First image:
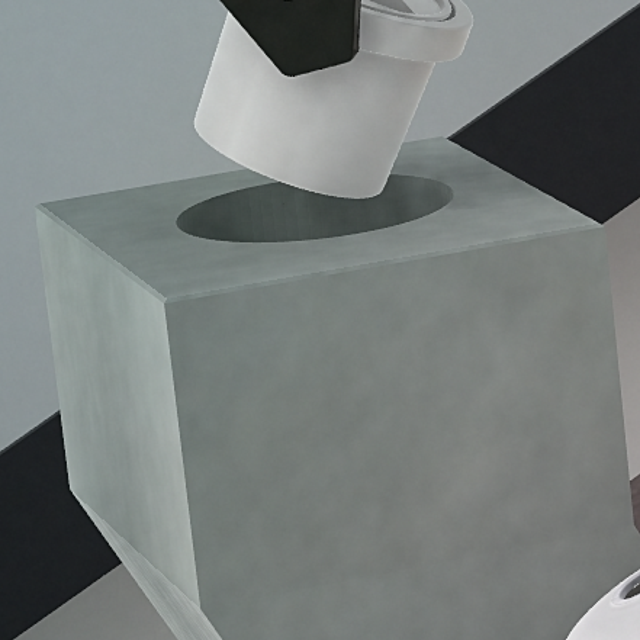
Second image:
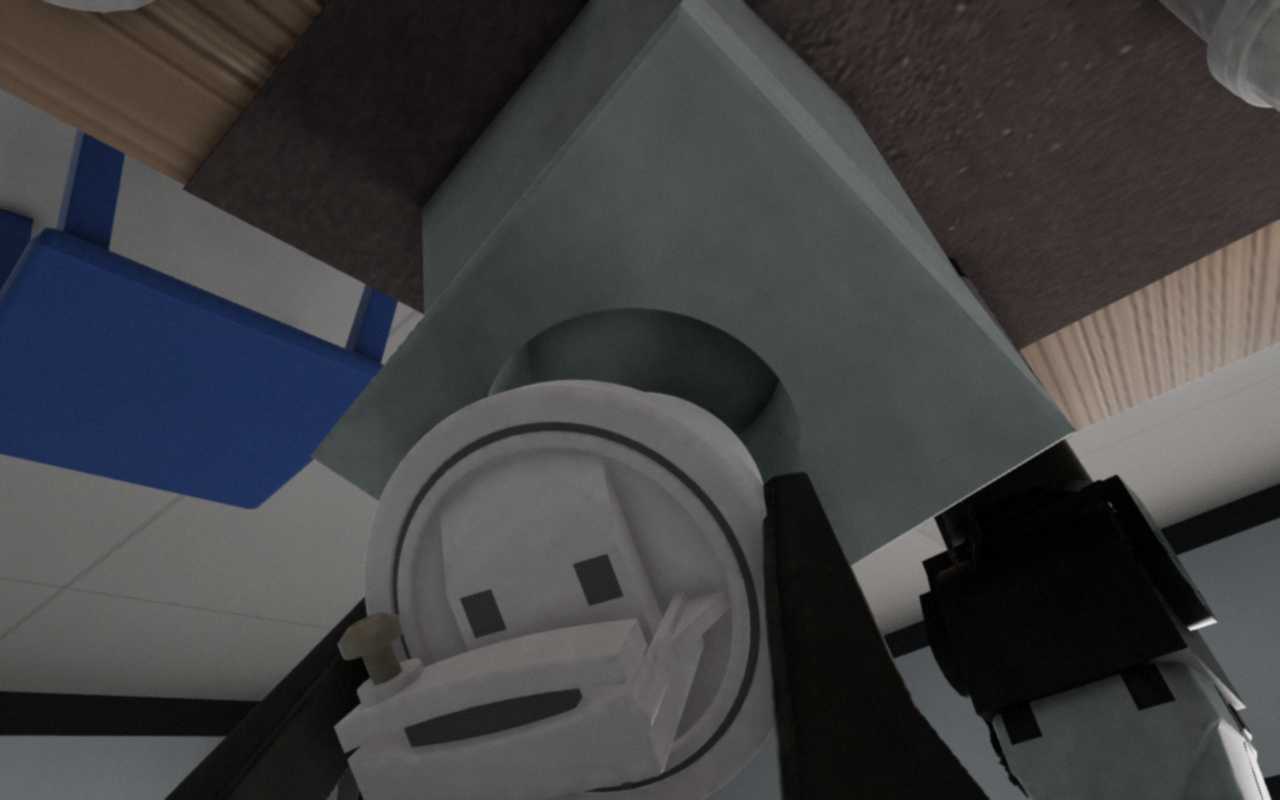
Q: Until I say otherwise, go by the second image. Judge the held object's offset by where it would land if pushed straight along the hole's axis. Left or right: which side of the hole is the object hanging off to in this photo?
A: right
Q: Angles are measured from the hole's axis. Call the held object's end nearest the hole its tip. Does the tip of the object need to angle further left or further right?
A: Further left
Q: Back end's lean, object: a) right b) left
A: b
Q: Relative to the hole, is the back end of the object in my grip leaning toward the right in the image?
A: No
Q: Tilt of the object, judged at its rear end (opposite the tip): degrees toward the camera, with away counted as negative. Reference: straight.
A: 23°
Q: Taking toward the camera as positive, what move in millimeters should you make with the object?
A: 3.3 mm
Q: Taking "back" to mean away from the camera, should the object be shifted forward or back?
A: forward
